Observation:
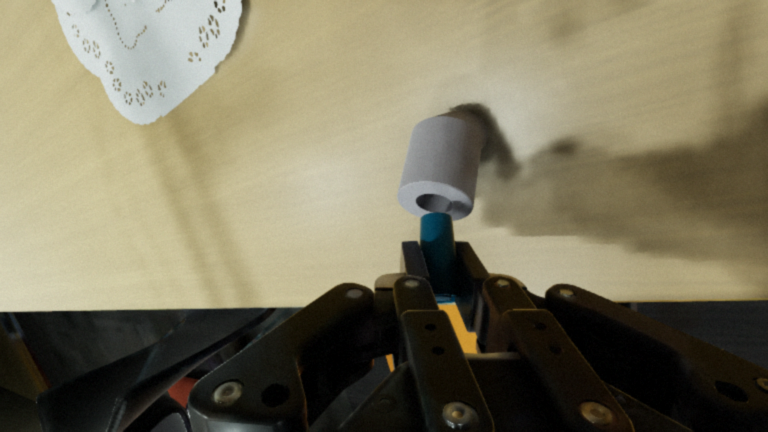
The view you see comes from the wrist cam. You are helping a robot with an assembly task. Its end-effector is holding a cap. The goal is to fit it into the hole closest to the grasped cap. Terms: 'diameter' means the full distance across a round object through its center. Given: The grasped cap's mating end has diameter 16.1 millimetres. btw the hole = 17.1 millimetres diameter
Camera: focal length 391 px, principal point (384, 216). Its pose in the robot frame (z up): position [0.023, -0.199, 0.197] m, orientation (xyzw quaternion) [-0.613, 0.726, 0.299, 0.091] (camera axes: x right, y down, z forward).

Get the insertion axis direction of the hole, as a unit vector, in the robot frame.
[0.67, 0.00, -0.74]
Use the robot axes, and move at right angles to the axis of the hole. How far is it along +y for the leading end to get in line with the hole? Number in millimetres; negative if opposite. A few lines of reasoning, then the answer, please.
Move right ≈ -1.9 mm, along [-0.36, -0.87, -0.33]
Move farther from the camera ≈ 3.9 mm, along [-0.65, 0.49, -0.59]
y: -1.9 × -0.87 + 3.9 × 0.49 = 3.6 mm
=> 3.6
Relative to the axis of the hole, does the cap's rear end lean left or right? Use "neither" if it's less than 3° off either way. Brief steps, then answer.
Leading end at (436, 218)
30 mm back along its center line: (438, 286)
If it were straight, that would be at (424, 283)
The difference has a component of 14.5 px right
At about 2.5 px/mm, that's 14.5 / 2.5 = 5.8 mm
Its rear end leans asin(5.8 / 30) = 11° that way, so its leading end points left
=> Right
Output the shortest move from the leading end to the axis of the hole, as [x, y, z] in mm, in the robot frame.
[-1.8, 3.6, -1.6]
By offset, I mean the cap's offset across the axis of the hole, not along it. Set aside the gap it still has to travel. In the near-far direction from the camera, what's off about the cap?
It's too near the camera.
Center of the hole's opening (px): (434, 203)
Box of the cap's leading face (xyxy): [420, 211, 452, 224]
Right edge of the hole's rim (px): (453, 206)
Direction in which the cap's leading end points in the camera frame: [0.02, -0.92, 0.40]
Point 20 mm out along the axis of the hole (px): (427, 243)
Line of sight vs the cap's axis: 67°
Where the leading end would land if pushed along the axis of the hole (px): (439, 200)
